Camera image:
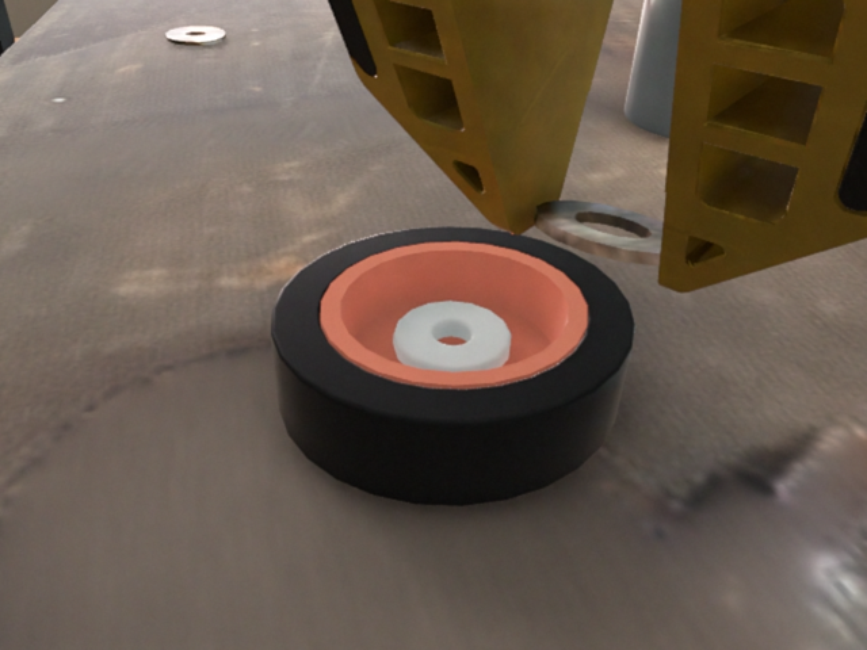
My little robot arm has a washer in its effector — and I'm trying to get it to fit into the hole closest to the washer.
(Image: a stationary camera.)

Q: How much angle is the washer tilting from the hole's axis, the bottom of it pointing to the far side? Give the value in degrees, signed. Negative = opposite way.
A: -11
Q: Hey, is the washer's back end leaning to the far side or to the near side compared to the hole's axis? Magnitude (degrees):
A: 11° to the far side
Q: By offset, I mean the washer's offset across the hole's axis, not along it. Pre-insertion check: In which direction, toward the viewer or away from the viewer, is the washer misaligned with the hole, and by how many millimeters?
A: Toward the viewer, 5.9 mm
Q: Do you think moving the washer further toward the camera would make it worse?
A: Yes
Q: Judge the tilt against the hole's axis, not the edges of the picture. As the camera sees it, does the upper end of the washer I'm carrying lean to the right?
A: Yes
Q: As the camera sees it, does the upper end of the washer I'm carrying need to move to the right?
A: No
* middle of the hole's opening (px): (454, 302)
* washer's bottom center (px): (609, 235)
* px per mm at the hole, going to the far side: 2.8
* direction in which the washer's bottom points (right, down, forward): [-0.17, 0.89, 0.42]
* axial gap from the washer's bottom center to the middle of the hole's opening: 21.2 mm
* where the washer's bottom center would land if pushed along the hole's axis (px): (589, 336)
